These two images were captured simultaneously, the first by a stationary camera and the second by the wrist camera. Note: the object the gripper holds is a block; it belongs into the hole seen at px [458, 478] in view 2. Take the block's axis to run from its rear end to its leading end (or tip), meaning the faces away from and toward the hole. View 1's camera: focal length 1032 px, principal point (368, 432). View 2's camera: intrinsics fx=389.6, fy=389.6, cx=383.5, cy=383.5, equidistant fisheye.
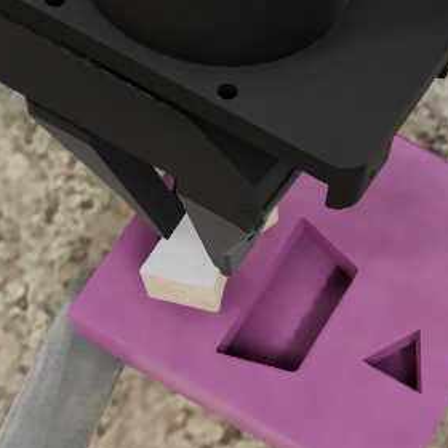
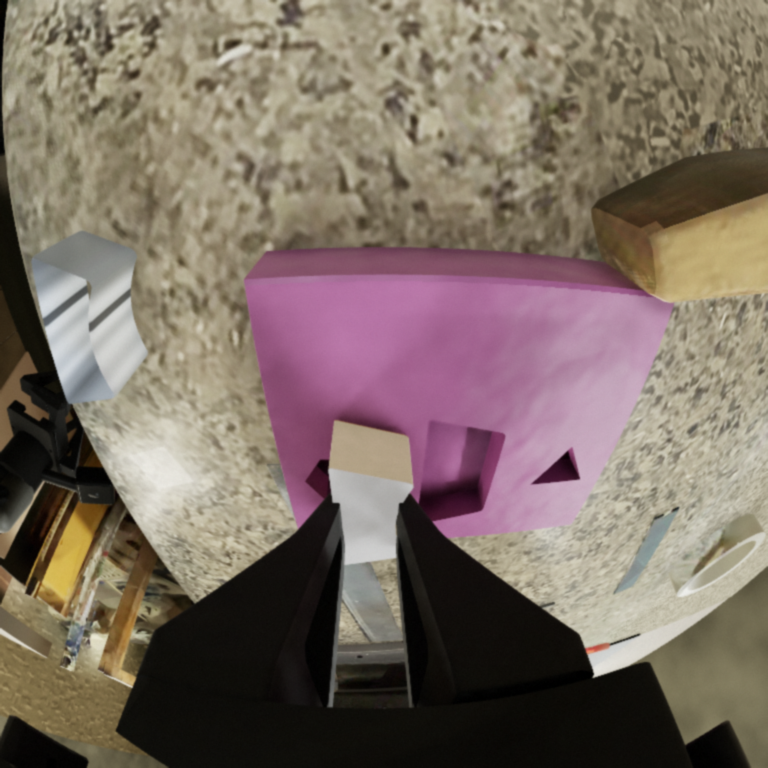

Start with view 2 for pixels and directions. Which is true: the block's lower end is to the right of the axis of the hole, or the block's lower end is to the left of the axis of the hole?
left
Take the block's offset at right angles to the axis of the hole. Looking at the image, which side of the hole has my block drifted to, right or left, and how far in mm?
Left, 27.1 mm
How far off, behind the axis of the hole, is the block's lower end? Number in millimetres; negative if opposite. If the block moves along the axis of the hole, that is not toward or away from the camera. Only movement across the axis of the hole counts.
-6.8
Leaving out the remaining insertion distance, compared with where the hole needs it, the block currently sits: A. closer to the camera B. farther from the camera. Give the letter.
A
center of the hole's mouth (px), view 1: (293, 301)
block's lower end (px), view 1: (219, 249)
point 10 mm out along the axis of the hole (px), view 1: (293, 288)
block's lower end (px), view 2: (372, 478)
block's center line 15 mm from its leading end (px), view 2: (372, 517)
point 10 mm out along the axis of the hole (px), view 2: (463, 502)
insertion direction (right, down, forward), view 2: [-0.03, -0.59, 0.81]
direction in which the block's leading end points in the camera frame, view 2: [-0.02, -0.58, 0.82]
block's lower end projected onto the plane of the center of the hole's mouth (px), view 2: (372, 475)
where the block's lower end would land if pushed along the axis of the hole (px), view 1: (219, 250)
